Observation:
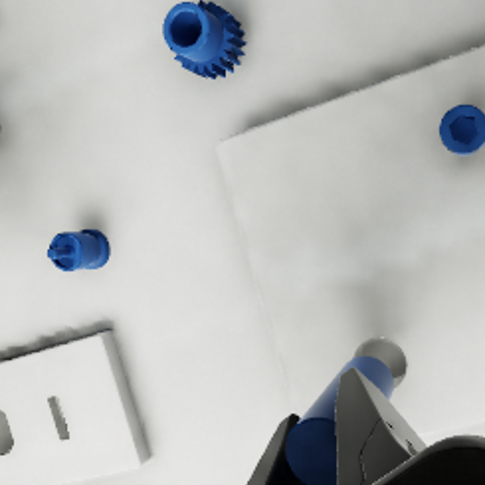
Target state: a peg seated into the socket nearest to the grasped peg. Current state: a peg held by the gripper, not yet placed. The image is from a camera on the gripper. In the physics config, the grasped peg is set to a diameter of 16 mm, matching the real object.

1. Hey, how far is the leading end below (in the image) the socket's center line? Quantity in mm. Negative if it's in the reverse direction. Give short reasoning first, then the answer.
Leading end at (366, 382), socket at (379, 364)
Gap along the axis ≈ 13.8 mm
Pushed straight in, it lands at (375, 370)
Its miss has a component of 5.9 px toward the bottom of the picture
Scale that way ≈ 3.19 px/mm
Offset = 5.9 / 3.19 = 1.8 mm
So: +1.8
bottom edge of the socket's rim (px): (379, 391)
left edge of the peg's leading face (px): (339, 380)
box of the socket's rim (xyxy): [352, 337, 406, 391]
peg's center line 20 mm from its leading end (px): (351, 406)
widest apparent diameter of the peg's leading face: 57 px
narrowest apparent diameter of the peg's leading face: 52 px
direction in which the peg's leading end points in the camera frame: [0.23, -0.12, 0.97]
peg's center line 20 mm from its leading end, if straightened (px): (350, 404)
